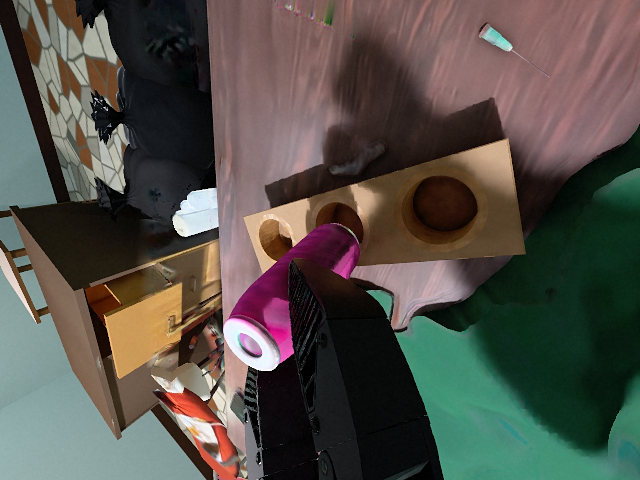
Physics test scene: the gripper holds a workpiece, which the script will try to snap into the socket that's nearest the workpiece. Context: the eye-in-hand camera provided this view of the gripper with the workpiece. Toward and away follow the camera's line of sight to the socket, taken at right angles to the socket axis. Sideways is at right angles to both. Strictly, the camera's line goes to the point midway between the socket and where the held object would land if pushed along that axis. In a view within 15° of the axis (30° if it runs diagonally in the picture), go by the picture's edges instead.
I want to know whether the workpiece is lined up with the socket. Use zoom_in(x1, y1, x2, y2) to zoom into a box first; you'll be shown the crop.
zoom_in(120, 140, 380, 400)
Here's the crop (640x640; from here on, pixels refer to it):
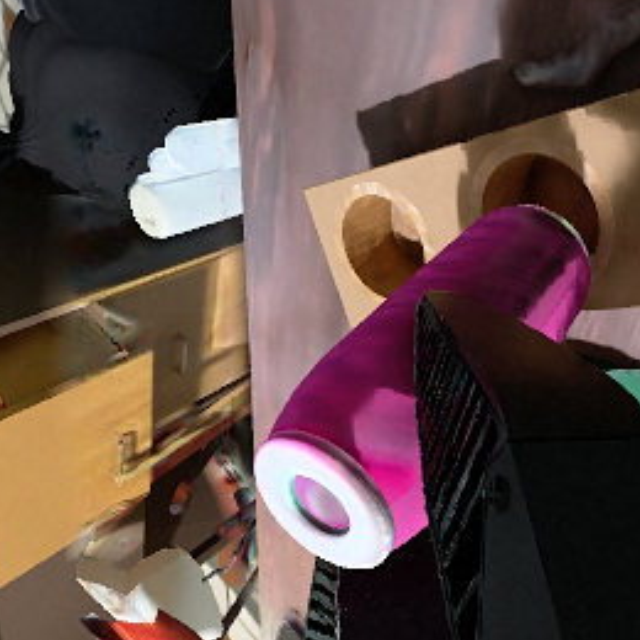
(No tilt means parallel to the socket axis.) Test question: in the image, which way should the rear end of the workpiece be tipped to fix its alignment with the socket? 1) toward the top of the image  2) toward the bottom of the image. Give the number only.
1
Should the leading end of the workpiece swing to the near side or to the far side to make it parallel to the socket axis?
near side
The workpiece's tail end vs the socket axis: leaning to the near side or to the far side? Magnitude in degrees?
near side, 2°
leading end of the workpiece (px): (534, 258)
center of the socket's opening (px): (537, 219)
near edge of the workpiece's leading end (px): (578, 232)
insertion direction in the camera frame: [0.54, -0.30, 0.78]
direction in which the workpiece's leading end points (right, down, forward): [0.43, -0.42, 0.80]
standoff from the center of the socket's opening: 1.19 cm
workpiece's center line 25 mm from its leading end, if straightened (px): (490, 286)
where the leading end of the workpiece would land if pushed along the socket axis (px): (551, 247)
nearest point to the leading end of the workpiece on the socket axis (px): (518, 230)
